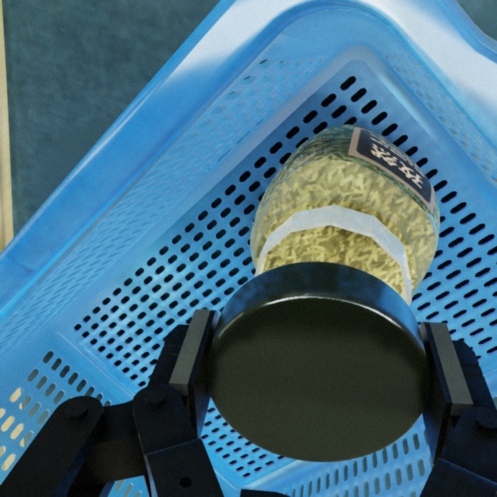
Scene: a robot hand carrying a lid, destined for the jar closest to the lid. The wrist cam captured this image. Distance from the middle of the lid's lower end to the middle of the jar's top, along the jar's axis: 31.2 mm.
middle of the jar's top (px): [329, 293]
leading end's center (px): [315, 347]
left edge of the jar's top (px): [252, 276]
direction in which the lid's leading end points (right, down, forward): [0.12, -0.48, 0.87]
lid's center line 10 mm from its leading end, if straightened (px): [311, 368]
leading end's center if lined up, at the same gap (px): [317, 346]
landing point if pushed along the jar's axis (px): [327, 294]
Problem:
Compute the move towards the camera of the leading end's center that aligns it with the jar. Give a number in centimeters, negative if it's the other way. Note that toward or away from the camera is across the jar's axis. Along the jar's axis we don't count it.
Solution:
0.06
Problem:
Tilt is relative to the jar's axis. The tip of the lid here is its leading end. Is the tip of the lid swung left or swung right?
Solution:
It's swung left.
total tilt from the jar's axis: 7.0°
